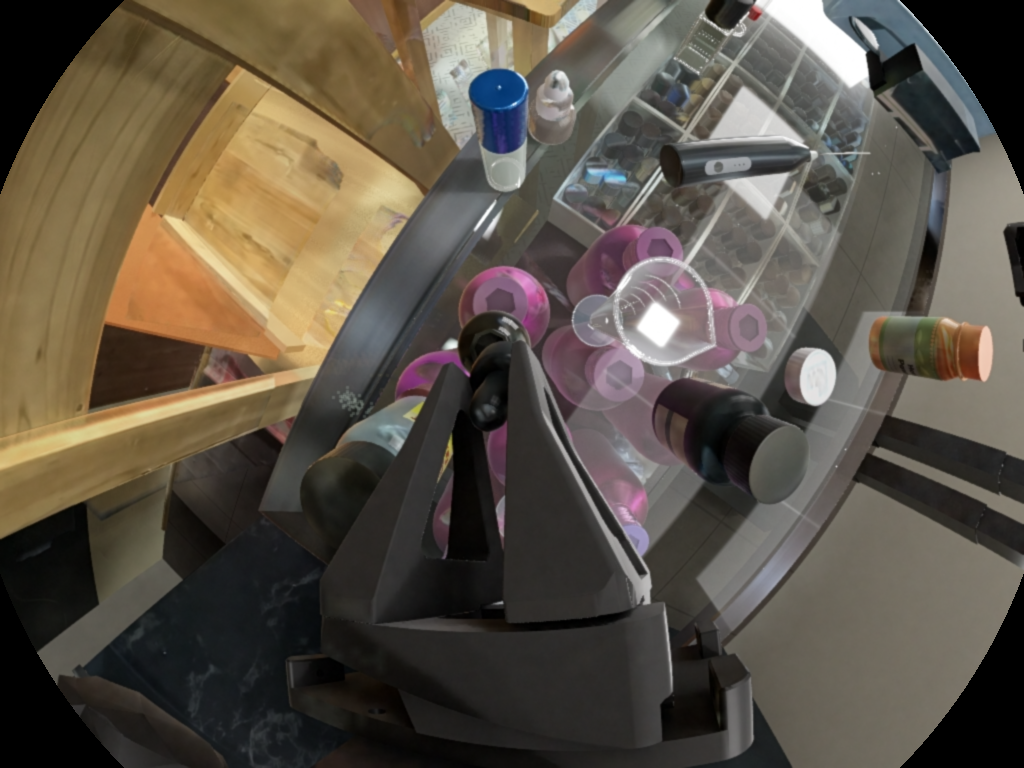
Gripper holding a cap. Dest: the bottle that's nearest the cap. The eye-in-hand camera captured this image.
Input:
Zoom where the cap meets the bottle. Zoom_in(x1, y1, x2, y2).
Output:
zoom_in(420, 280, 570, 430)
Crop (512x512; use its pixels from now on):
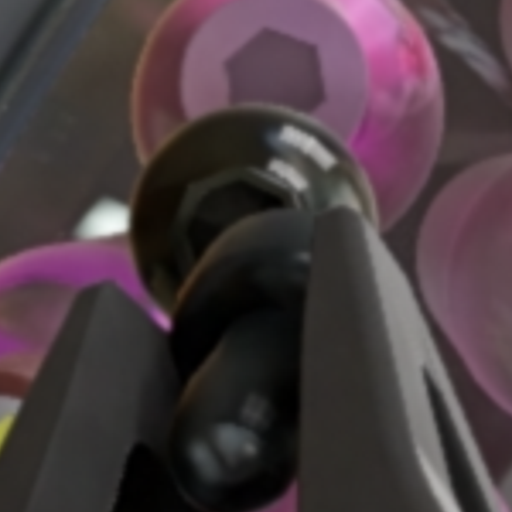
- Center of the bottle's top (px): (237, 237)
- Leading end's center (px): (299, 304)
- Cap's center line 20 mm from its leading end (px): (259, 395)
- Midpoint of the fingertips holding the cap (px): (240, 276)
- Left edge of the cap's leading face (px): (196, 297)
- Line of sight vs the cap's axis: 26°
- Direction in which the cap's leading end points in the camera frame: [0.17, -0.44, 0.88]
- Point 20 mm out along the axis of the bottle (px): (222, 245)
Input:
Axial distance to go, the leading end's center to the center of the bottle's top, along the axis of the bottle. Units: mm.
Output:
Unclear when looking along the axis: probably 9 to 25 mm. A side view would help.
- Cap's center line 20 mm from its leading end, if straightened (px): (292, 326)
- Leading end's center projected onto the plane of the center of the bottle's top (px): (304, 286)
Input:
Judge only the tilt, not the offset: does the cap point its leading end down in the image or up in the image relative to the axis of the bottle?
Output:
Up
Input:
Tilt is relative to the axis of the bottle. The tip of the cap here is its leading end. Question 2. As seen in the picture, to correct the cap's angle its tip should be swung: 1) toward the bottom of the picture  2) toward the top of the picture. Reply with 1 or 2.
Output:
1
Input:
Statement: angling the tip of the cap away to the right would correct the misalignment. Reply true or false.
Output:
false
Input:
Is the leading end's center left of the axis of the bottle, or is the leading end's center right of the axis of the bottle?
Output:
Right
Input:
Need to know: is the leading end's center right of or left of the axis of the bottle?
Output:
Right
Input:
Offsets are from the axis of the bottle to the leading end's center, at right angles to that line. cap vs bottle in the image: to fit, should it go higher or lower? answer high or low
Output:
high
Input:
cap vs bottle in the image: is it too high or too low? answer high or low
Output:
low
